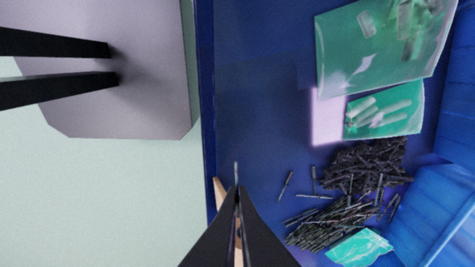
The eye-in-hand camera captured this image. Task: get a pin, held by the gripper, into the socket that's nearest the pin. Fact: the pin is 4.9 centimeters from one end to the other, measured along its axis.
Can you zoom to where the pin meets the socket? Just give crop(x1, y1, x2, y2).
crop(190, 167, 290, 267)
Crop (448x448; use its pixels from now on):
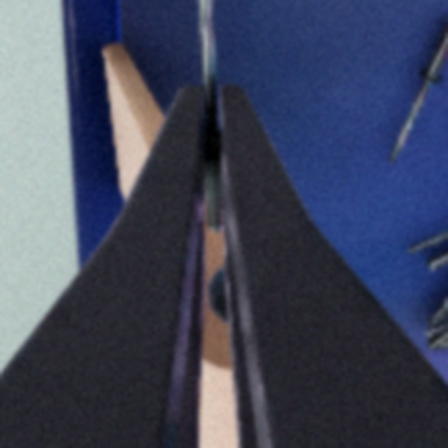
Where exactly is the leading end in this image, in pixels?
(217, 226)
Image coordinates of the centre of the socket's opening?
(238, 292)
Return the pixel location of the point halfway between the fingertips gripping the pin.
(211, 115)
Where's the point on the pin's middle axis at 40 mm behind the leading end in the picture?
(206, 28)
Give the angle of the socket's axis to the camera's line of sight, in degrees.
32.4°
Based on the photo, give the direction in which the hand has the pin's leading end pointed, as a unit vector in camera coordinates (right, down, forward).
[0.04, 0.91, 0.42]
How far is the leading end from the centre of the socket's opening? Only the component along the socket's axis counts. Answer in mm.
11 mm
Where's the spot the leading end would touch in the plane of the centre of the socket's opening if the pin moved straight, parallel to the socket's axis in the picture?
(218, 271)
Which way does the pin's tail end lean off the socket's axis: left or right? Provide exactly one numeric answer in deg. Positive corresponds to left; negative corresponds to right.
+0.4
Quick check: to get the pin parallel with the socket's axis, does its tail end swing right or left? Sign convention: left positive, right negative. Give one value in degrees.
-0.4
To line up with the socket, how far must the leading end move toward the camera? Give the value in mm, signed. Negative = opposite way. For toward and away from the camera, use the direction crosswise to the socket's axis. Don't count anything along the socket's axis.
+4
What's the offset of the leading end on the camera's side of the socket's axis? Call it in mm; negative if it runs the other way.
-4
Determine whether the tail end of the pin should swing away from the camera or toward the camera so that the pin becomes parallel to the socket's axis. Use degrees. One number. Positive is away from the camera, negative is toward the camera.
-0.5
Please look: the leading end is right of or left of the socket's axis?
Left
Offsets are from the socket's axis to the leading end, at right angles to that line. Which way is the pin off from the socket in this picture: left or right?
left
